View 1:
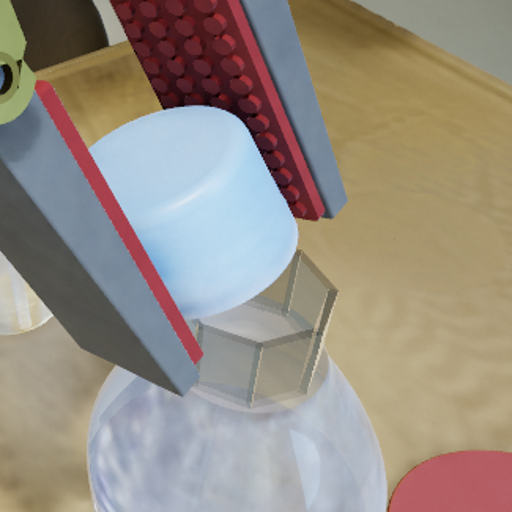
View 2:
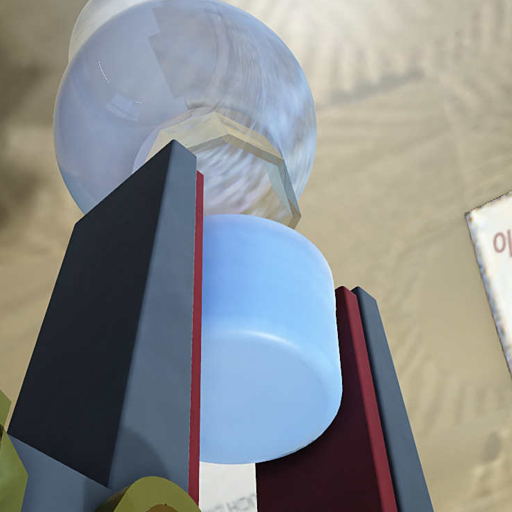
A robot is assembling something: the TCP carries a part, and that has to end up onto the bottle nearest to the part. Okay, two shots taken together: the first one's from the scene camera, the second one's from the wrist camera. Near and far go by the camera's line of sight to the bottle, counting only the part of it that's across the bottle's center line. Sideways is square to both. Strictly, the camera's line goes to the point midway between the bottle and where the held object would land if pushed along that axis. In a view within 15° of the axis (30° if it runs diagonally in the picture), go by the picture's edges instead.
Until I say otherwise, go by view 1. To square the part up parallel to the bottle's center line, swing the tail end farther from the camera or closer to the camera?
closer

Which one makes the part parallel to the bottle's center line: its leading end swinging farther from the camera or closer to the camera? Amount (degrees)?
farther, 3 degrees

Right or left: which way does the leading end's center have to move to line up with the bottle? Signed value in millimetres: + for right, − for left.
8.8
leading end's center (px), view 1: (197, 256)
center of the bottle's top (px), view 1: (250, 288)
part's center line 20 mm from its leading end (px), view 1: (148, 171)
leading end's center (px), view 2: (230, 286)
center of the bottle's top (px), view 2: (222, 213)
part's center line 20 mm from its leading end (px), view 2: (228, 390)
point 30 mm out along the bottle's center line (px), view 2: (253, 284)
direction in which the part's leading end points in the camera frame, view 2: [0.04, -0.62, 0.78]
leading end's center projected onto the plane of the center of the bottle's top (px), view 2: (222, 265)
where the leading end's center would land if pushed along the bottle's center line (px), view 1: (194, 290)
